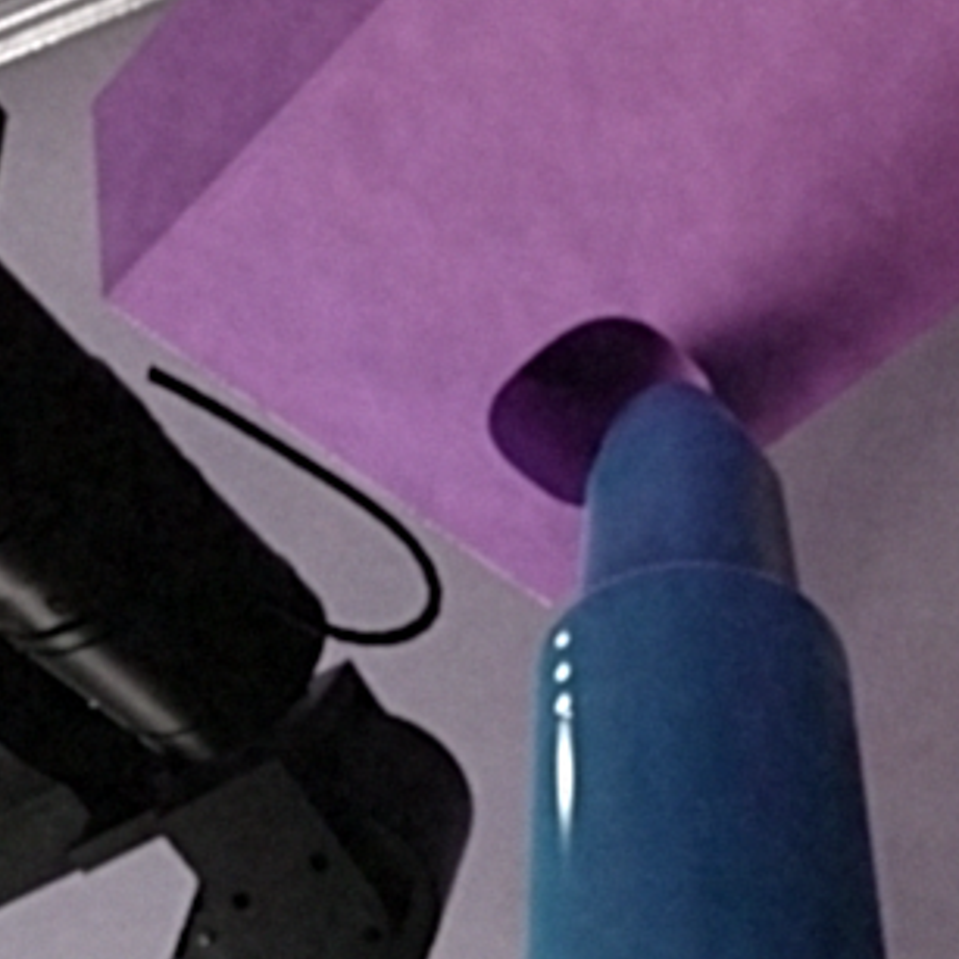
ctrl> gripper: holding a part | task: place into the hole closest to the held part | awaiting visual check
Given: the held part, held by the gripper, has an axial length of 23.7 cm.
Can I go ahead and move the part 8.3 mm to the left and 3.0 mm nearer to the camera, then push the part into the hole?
No. Swing the part's rear end 10° to the right and 5° further from the camera, pivoting on its leading end. Then make that move, and guide it straight in.
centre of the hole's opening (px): (604, 419)
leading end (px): (684, 442)
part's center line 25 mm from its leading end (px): (691, 599)
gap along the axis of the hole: 3.8 mm
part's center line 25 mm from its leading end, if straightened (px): (734, 603)
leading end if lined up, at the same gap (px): (610, 442)
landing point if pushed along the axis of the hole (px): (677, 419)
